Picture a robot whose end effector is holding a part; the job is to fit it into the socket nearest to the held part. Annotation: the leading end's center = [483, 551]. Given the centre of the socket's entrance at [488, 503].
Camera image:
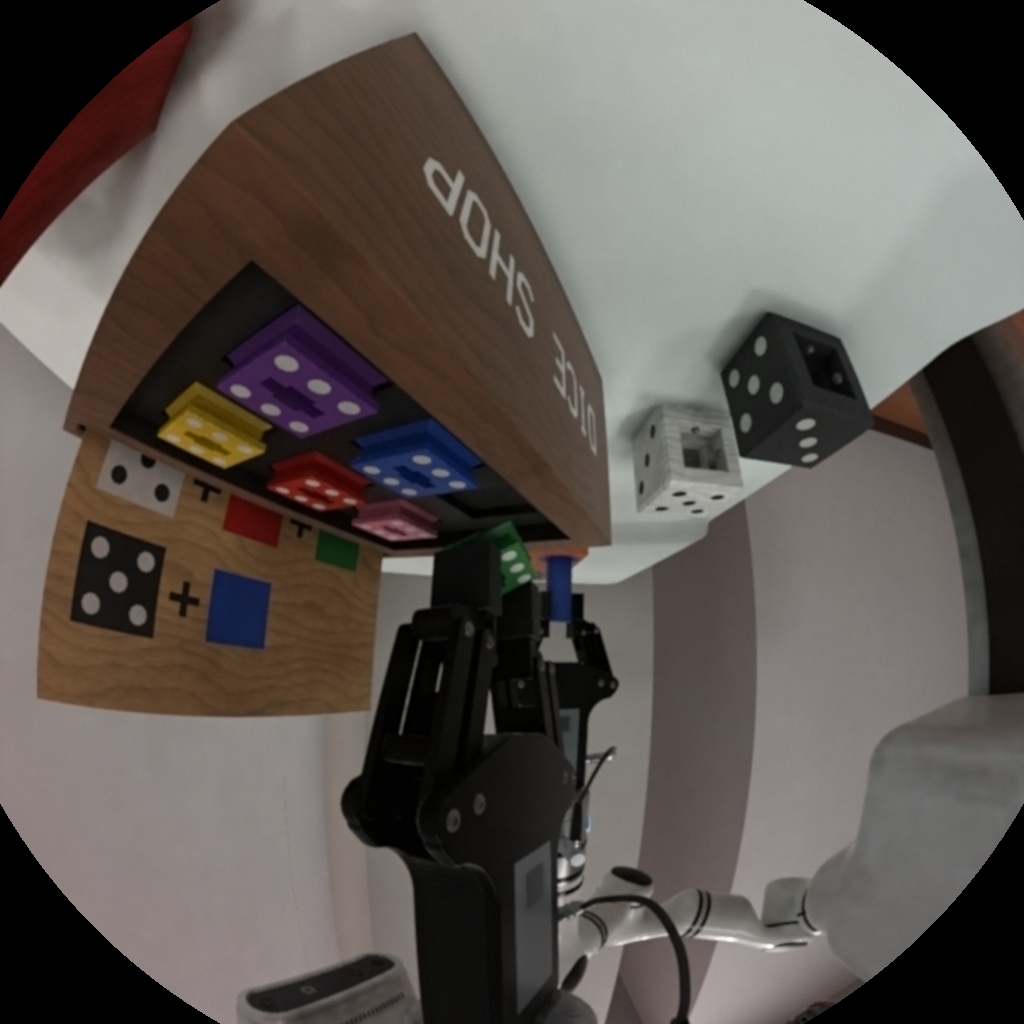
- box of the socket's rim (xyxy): [433, 484, 539, 518]
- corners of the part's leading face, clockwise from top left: [435, 549], [505, 516], [527, 553], [465, 581]
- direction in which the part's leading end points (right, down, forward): [-0.31, -0.72, 0.62]
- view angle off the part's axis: 56°
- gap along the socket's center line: 18.5 mm
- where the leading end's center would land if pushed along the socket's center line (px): [487, 499]
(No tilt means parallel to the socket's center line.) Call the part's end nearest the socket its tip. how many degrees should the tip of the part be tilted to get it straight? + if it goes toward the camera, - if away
+24°
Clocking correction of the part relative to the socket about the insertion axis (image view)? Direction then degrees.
CCW 9 deg
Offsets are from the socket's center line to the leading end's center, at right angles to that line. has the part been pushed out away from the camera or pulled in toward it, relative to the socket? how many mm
pulled in toward the camera, 4.3 mm
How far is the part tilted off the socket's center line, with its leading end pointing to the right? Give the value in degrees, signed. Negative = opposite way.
-19
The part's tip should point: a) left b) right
b
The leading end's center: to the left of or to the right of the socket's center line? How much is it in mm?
0.4 mm left
